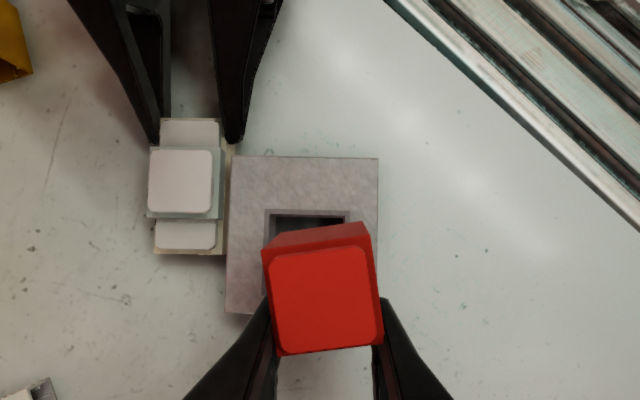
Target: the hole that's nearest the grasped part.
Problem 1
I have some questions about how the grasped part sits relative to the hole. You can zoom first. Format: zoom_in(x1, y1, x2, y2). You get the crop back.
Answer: zoom_in(200, 140, 430, 370)
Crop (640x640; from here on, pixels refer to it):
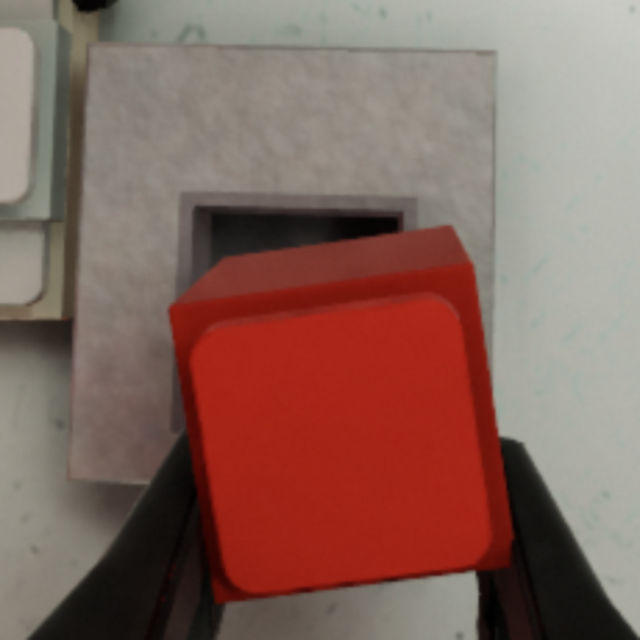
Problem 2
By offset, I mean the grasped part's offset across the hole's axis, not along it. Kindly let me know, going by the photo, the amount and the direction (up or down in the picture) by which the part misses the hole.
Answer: Down, 4.9 mm
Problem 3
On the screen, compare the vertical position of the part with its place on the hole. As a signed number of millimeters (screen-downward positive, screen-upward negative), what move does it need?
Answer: -4.9 mm
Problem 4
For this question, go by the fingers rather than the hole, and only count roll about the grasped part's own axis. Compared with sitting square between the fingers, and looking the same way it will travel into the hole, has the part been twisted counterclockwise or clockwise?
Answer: counterclockwise
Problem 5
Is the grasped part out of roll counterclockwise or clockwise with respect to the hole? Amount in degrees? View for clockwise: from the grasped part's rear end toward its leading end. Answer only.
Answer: 10 deg counterclockwise
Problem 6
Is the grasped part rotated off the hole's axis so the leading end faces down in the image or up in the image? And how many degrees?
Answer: 8 deg up
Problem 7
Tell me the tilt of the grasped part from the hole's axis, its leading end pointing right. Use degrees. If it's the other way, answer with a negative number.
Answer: 2
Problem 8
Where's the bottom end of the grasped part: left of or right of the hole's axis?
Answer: Right
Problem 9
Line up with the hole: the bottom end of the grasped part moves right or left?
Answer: Left
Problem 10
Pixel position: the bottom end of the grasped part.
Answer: (354, 355)
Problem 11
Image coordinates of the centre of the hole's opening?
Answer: (295, 314)
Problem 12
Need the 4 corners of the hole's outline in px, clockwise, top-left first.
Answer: (193, 205), (403, 210), (399, 425), (185, 419)
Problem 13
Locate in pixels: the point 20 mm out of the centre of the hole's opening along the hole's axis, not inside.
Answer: (286, 319)
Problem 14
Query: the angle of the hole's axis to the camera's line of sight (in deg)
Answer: 4
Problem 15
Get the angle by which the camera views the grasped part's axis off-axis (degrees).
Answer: 13
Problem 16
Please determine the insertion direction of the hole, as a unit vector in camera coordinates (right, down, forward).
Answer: [0.02, 0.09, 1.00]
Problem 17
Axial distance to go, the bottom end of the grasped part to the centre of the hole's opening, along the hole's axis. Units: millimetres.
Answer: Hard to tell from nearly end-on: roughly 16 to 35 mm. A side view would settle it.
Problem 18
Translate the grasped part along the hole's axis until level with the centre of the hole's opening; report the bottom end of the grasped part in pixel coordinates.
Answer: (354, 346)
